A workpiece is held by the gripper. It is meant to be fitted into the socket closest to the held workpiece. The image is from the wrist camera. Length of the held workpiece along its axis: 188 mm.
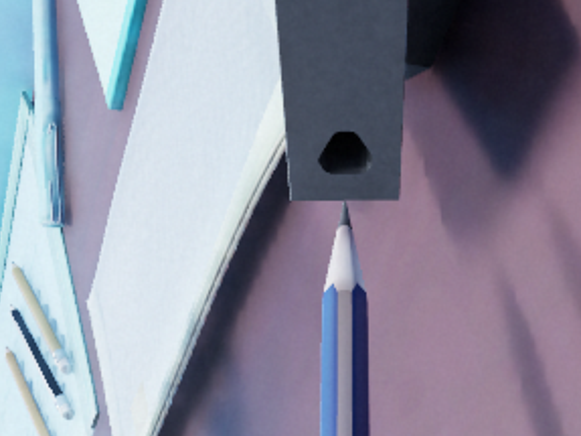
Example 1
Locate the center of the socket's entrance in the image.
(345, 155)
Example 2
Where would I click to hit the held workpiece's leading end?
(344, 202)
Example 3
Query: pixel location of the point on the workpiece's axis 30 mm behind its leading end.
(344, 355)
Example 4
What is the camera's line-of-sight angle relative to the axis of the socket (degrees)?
38°
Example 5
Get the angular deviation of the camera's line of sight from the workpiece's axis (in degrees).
48°
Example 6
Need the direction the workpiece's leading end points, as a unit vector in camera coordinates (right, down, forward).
[-0.01, -0.89, 0.45]
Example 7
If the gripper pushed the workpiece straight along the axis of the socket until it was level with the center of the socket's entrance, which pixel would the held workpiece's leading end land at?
(344, 178)
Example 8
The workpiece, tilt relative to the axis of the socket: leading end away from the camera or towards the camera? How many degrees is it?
towards, 8°
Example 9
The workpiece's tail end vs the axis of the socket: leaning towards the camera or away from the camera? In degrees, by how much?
away, 8°
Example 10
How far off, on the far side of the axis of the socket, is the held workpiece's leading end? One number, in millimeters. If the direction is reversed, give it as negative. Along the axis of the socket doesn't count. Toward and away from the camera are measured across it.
+4.7
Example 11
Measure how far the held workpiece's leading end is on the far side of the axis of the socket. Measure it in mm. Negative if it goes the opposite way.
+4.7
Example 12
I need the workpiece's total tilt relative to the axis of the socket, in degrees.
8°
